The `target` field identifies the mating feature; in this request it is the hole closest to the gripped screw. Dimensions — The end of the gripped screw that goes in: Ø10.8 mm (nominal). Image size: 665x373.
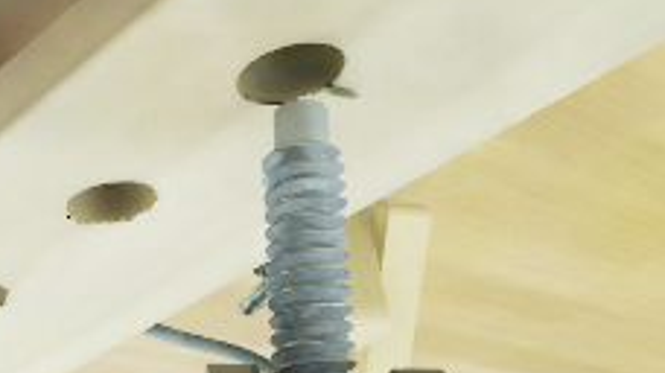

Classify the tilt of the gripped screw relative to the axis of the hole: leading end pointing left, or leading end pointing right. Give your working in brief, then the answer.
Leading end at (300, 108)
30 mm back along its center line: (311, 323)
If it were straight, that would be at (344, 313)
The difference has a component of 34.5 px left
At about 7.93 px/mm, that's 34.5 / 7.93 = 4.4 mm
Its back end leans asin(4.4 / 30) = 8° that way, so its leading end points right
Answer: Right

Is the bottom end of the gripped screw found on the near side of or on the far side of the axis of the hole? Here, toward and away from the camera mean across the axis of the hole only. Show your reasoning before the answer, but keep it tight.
Leading end at (300, 108), hole at (292, 74)
Gap along the axis ≈ 3.4 mm
Pushed straight in, it lands at (295, 86)
Its miss has a component of 12.8 px to the far side
Scale that way ≈ 3.72 px/mm
Offset = 12.8 / 3.72 = 3.4 mm
Answer: Far side

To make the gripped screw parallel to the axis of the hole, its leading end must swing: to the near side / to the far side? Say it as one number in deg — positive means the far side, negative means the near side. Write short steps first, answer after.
If it were straight, the gripped screw would be seen about 62° from end-on
It's seen about 67° from end-on
Its back end leans 67 - 62 = 5° to the far side, so its leading end points to the near side
Answer: 5
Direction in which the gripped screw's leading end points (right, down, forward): [-0.01, -0.97, 0.22]
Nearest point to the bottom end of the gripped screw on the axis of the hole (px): (296, 96)
